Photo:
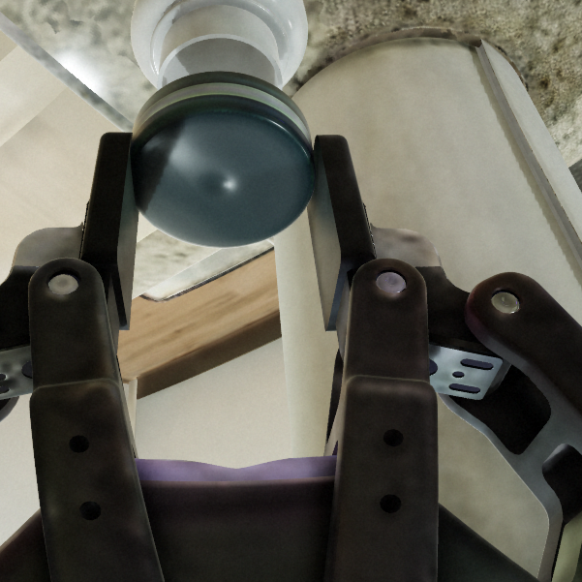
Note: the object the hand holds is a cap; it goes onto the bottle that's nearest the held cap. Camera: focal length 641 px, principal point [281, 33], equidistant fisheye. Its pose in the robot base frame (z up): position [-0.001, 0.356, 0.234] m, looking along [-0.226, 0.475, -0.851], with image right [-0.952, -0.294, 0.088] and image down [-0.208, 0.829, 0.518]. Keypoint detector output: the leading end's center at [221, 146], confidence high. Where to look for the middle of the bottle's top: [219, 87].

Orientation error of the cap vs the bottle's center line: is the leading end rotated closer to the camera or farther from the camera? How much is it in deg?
4° farther
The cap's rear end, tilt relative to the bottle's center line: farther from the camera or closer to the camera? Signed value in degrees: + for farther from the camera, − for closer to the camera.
-4
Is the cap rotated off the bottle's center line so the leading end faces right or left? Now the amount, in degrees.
2° right
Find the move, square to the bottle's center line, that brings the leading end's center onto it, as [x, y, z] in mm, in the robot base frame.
[0.1, -0.2, 0.0]
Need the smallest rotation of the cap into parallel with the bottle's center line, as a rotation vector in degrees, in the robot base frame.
[-3, -3, 0]
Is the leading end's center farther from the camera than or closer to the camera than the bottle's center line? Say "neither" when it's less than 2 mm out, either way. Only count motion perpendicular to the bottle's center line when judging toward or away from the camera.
neither
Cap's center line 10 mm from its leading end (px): [220, 175]
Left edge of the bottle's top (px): [156, 87]
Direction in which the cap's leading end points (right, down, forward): [-0.06, -0.46, 0.88]
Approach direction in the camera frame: [-0.09, -0.52, 0.85]
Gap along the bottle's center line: 22 mm
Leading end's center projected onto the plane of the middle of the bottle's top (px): [220, 88]
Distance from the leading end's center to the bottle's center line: 0 mm
